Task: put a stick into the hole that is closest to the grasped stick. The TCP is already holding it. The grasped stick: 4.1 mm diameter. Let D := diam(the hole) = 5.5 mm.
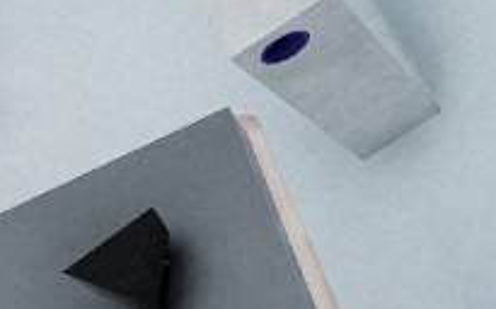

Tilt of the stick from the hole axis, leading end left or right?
right
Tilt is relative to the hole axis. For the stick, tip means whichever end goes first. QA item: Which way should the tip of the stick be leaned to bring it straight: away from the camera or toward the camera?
The tip should be leaned 6° toward the camera.
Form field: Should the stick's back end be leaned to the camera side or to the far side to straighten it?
The back end should be leaned 6° to the far side.
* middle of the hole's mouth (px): (285, 47)
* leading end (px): (240, 122)
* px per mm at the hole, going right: 8.3
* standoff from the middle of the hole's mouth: 5.1 mm
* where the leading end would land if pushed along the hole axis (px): (220, 86)
